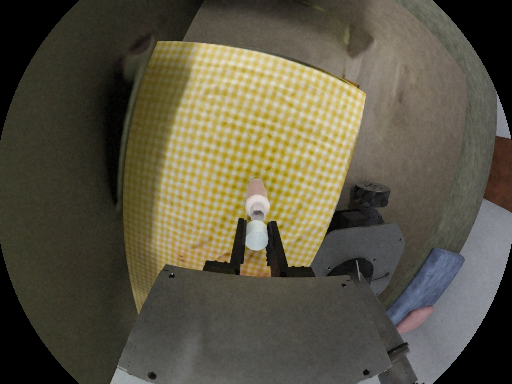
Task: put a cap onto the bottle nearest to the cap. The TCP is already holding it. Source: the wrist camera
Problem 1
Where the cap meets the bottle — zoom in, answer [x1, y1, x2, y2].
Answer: [210, 180, 310, 280]
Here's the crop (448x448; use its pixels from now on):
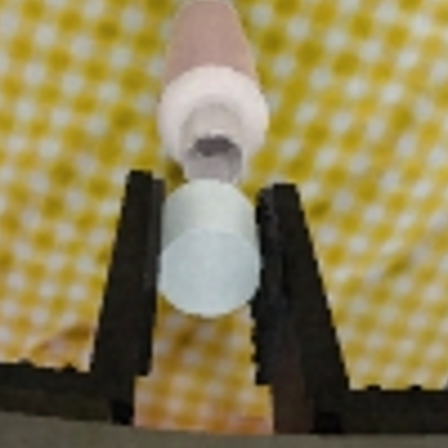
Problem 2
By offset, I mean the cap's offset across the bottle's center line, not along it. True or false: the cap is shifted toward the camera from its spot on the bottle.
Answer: False
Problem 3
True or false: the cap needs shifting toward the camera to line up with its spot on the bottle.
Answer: True
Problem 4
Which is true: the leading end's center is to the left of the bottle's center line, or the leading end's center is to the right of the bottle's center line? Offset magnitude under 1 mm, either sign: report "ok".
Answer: left
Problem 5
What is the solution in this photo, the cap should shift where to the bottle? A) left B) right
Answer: B
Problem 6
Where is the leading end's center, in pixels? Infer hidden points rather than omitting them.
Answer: (206, 222)
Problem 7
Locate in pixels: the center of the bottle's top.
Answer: (214, 161)
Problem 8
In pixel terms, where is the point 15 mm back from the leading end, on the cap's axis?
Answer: (208, 251)
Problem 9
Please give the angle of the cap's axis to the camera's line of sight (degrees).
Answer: 30
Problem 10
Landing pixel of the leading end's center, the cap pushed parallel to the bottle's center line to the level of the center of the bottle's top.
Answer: (205, 175)
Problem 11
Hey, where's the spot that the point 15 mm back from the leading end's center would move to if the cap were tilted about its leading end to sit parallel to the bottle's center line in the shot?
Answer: (207, 251)
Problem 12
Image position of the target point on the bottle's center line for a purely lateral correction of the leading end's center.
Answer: (216, 206)
